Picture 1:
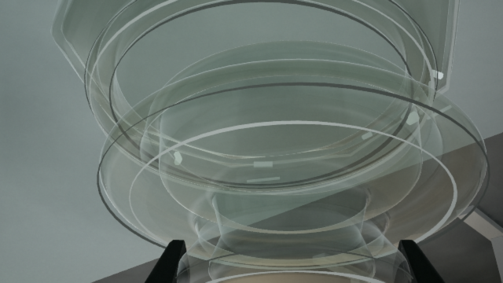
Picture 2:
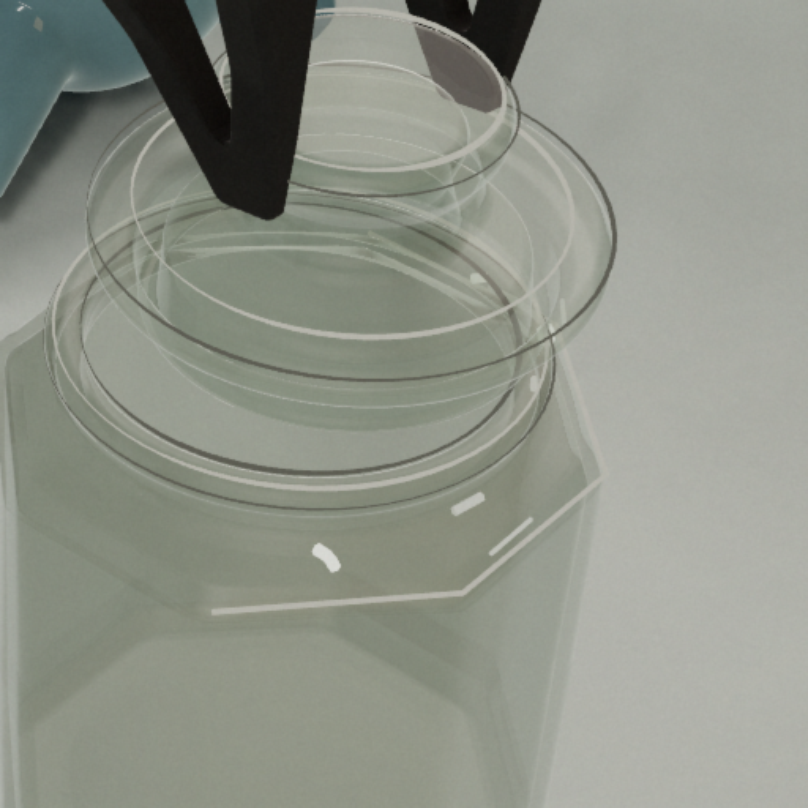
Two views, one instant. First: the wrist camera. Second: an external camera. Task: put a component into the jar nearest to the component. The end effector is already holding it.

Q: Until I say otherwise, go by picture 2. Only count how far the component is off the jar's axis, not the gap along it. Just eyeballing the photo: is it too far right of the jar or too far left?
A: It's too far right.
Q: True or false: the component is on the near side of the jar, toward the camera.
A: False
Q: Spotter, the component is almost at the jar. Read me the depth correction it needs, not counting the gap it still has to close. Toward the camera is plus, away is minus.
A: +3 mm
